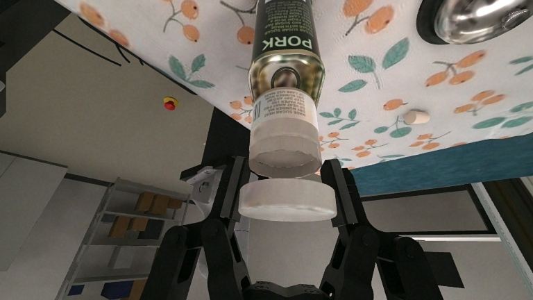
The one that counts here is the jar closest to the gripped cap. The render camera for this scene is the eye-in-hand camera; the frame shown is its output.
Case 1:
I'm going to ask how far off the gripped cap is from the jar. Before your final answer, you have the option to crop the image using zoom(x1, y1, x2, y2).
zoom(210, 110, 360, 260)
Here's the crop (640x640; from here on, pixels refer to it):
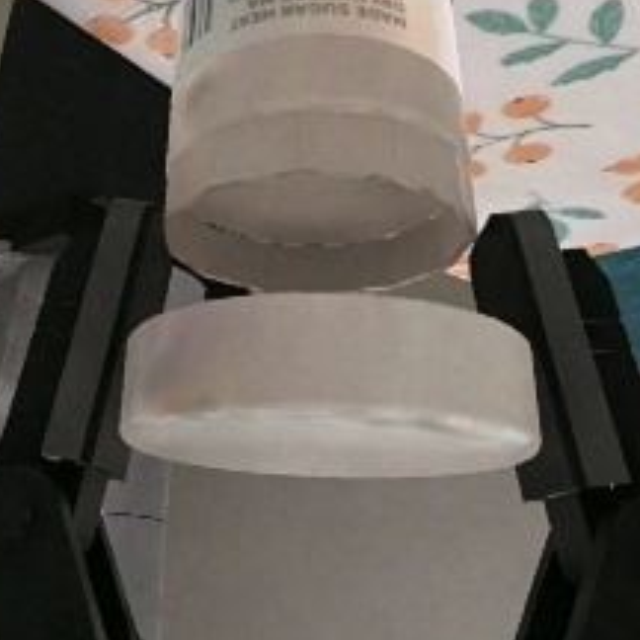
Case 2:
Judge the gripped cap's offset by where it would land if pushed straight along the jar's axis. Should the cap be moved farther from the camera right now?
Yes
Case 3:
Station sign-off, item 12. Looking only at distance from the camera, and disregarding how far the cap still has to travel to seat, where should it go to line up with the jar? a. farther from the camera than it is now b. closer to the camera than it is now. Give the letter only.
a
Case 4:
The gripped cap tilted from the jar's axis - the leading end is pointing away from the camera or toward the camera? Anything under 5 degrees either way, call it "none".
none
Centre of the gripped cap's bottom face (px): (323, 356)
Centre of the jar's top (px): (316, 243)
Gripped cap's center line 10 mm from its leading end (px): (324, 430)
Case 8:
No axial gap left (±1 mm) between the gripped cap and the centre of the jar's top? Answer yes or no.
No
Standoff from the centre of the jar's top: 19 mm
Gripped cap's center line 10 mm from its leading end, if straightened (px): (325, 430)
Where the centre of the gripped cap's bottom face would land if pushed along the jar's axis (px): (321, 234)
